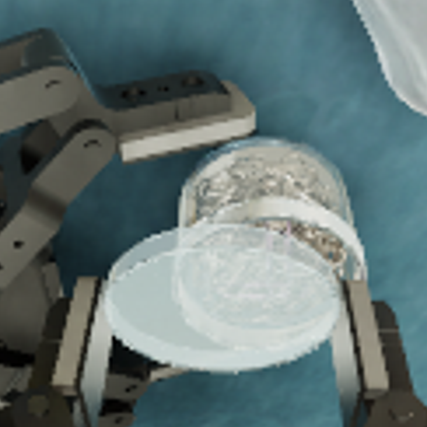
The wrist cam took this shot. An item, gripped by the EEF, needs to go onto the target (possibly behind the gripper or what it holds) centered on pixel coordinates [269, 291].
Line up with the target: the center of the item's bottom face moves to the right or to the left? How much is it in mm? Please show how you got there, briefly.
Leading end at [222, 297], target at [269, 291]
Gap along the axis ≈ 12.6 mm
Pushed straight on, it lands at [222, 264]
Its miss has a component of 46.7 px to the left
Scale that way ≈ 3.49 px/mm
Offset = 46.7 / 3.49 = 13.4 mm
=> Right, 13.4 mm
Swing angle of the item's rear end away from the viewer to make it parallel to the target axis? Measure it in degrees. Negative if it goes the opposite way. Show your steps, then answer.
If it were straight, the item would be seen about 47° from end-on
It's seen about 57° from end-on
Its rear end leans 57 - 47 = 10° away from the viewer, so its leading end points toward the viewer
=> -10
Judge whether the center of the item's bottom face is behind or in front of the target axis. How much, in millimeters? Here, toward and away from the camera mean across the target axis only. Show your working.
Leading end at [222, 297], target at [269, 291]
Gap along the axis ≈ 12.6 mm
Pushed straight on, it lands at [222, 264]
Its miss has a component of 29.4 px toward the viewer
Scale that way ≈ 2.46 px/mm
Offset = 29.4 / 2.46 = 12.0 mm
=> In front, 12.0 mm
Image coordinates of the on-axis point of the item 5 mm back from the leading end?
[221, 312]
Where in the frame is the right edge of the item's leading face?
[336, 293]
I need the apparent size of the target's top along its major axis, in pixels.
195 px
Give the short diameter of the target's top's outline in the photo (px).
136 px
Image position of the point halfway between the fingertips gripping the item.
[221, 307]
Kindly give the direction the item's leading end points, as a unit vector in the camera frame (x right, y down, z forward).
[0.03, -0.77, 0.64]
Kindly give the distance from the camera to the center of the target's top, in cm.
19.0 cm
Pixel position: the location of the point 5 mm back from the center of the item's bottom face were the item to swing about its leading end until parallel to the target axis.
[222, 310]
